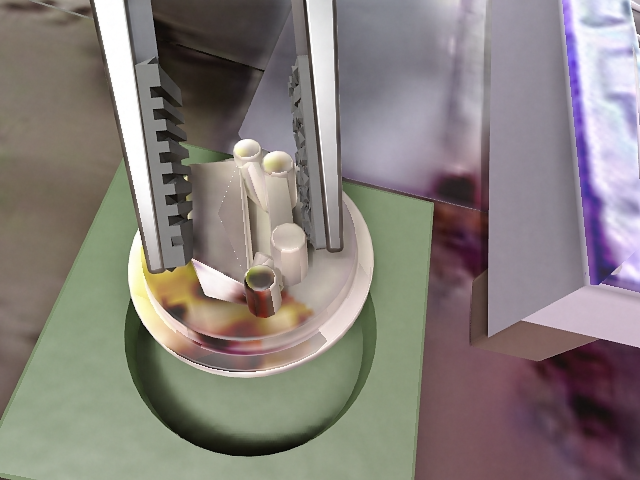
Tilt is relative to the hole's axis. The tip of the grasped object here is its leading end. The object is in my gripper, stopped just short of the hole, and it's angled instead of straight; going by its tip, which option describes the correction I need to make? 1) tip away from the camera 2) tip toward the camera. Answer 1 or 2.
1

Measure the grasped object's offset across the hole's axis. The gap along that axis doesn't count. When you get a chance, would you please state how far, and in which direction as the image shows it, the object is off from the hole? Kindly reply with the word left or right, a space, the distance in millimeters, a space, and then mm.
left 2 mm

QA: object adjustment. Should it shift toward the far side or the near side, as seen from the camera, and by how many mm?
Near side, 16 mm

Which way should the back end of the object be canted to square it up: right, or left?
It should be canted right.
